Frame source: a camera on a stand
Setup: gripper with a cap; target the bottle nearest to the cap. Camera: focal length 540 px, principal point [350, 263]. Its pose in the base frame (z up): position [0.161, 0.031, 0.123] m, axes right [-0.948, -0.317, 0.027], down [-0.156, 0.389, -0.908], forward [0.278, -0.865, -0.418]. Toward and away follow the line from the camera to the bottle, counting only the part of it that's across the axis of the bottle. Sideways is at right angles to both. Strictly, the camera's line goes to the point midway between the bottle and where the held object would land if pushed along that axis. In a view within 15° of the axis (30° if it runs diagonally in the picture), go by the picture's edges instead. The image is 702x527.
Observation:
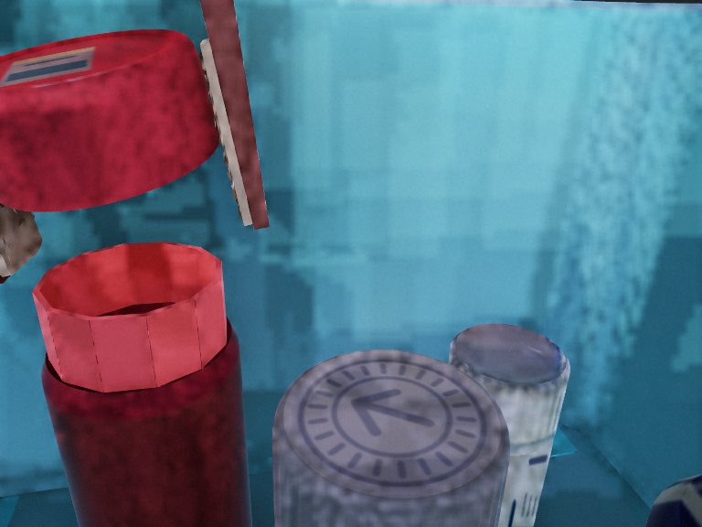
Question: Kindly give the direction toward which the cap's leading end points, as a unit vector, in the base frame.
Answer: [-0.07, -0.21, -0.98]

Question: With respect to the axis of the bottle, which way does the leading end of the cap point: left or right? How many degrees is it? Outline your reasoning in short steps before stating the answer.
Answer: Leading end at [112, 158]
20 mm back along its center line: [76, 66]
If it were straight, that would be at [97, 62]
The difference has a component of 20.8 px left
At about 5.36 px/mm, that's 20.8 / 5.36 = 3.9 mm
Its top leans asin(3.9 / 20) = 11° that way, so its leading end points right
=> Right, 11°

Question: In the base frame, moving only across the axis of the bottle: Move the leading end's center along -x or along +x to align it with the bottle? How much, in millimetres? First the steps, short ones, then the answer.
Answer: Move right ≈ 0.5 mm, along [-0.74, -0.67, 0.00]
Move to the far side ≈ -2.7 mm, along [0.67, -0.74, 0.00]
x: 0.5 × -0.74 + -2.7 × 0.67 = -2.2 mm
=> -x, 2.2 mm

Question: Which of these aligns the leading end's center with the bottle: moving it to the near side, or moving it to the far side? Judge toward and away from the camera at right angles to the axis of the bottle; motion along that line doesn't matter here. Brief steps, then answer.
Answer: Leading end at [112, 158], bottle at [133, 275]
Gap along the axis ≈ 27.9 mm
Pushed straight on, it lands at [130, 270]
Its miss has a component of 4.6 px to the far side
Scale that way ≈ 1.7 px/mm
Offset = 4.6 / 1.7 = 2.7 mm
=> Near side

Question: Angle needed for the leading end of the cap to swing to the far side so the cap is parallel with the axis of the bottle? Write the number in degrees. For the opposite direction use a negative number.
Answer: -6

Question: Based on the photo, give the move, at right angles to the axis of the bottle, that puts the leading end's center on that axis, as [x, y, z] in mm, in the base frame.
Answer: [-2.2, 1.7, 0.0]

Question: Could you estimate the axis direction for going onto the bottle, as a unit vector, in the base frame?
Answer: [0.00, 0.00, -1.00]

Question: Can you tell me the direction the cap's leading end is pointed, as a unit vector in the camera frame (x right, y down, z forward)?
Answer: [0.11, 0.82, 0.57]
